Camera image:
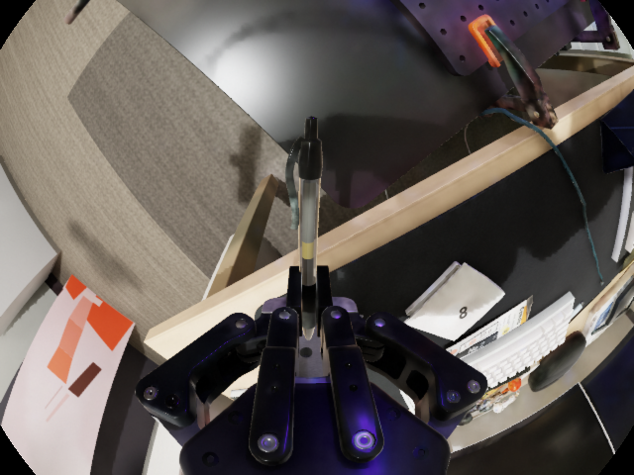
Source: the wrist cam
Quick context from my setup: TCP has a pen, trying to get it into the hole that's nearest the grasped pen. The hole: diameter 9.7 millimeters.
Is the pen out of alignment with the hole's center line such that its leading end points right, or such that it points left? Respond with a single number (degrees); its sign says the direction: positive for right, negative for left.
-1.0
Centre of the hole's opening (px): (306, 352)
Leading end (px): (308, 338)
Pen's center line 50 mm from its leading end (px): (308, 287)
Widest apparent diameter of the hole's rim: 13 px
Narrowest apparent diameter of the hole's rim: 10 px
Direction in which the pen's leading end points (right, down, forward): [-0.03, 0.86, 0.51]
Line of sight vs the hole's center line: 33.4 deg
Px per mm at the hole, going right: 1.3
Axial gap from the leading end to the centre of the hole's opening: 16.0 mm
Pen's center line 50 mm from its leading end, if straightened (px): (307, 287)
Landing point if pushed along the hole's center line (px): (308, 350)
